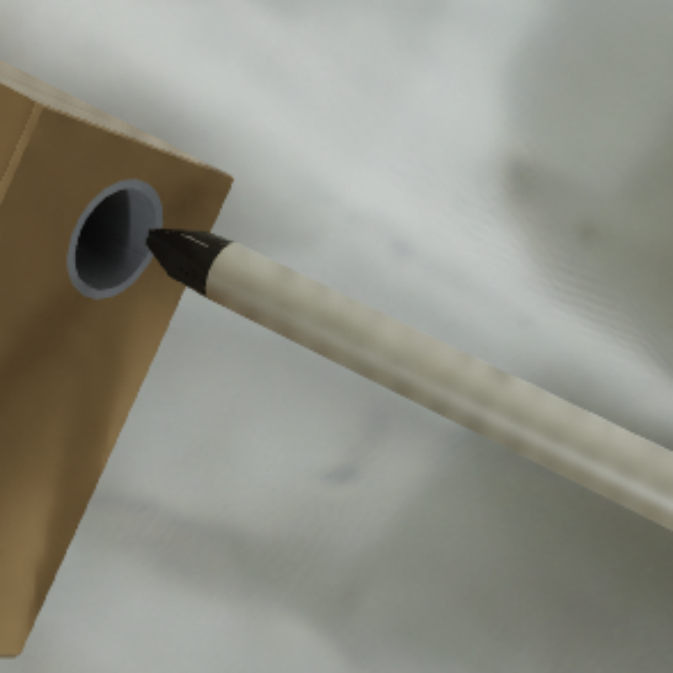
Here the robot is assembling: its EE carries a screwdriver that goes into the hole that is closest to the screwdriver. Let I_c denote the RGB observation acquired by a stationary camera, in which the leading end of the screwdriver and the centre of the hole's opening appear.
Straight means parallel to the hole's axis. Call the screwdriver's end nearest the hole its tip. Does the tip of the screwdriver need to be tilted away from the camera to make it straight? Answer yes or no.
yes
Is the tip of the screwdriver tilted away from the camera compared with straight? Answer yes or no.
no
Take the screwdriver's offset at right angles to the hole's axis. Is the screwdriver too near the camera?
No
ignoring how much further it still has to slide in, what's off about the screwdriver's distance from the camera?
it's too far
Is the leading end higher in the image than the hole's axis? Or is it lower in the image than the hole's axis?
Higher
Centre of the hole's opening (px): (116, 239)
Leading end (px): (150, 235)
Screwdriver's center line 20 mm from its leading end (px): (369, 343)
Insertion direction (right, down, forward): [-0.73, -0.39, 0.56]
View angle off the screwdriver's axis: 62°
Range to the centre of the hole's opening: 14.7 cm
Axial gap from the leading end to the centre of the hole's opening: 2.0 mm
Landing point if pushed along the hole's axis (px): (132, 225)
